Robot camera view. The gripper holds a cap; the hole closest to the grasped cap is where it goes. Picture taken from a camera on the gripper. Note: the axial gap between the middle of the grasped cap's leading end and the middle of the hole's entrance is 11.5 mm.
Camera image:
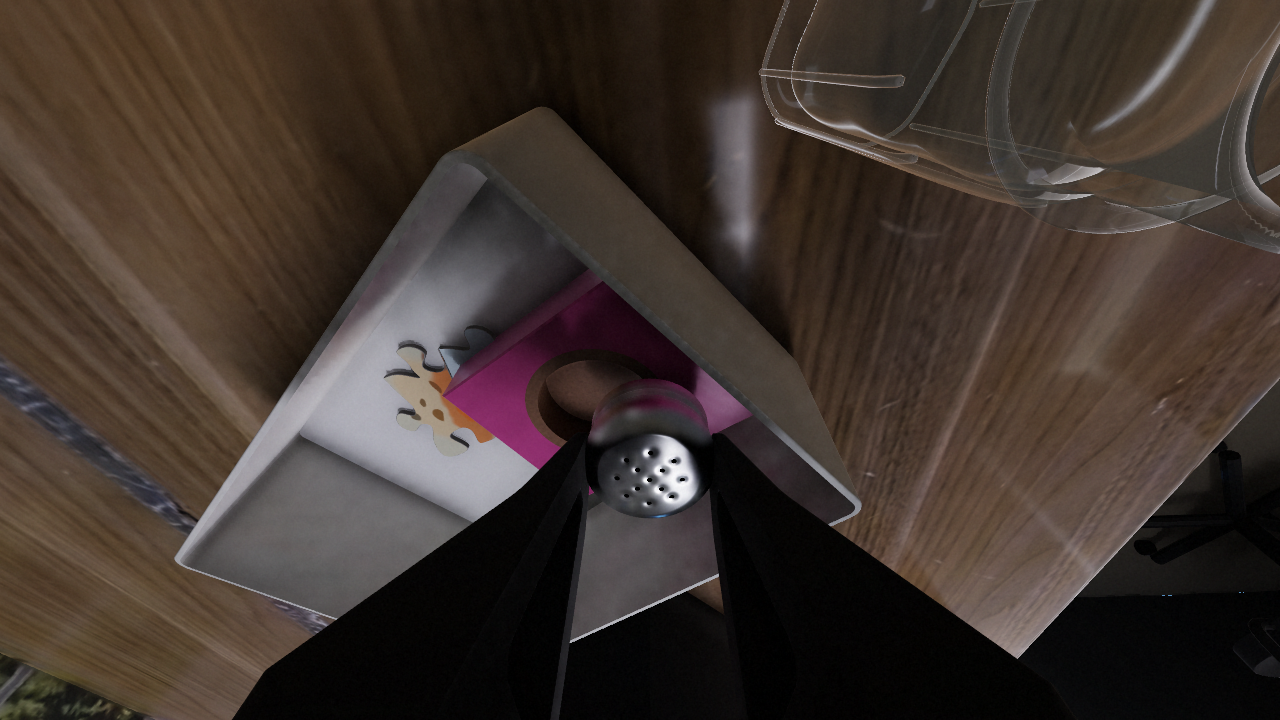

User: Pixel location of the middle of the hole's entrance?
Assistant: [597, 408]
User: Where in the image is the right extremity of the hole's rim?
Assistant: [655, 412]
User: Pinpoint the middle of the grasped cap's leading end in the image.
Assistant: [649, 428]
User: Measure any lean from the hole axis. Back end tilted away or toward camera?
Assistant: toward
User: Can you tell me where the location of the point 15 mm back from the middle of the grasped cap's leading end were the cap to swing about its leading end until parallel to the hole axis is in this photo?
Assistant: [649, 469]
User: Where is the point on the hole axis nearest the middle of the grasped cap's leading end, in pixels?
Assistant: [593, 434]
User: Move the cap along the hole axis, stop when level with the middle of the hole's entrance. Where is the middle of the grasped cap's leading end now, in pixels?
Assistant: [649, 402]
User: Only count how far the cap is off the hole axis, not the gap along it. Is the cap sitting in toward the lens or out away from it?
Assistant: in
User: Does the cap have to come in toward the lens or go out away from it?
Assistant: out
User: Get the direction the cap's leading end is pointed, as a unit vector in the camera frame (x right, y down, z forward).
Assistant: [0.02, -0.45, 0.89]
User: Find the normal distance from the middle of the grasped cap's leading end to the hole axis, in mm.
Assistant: 16.7
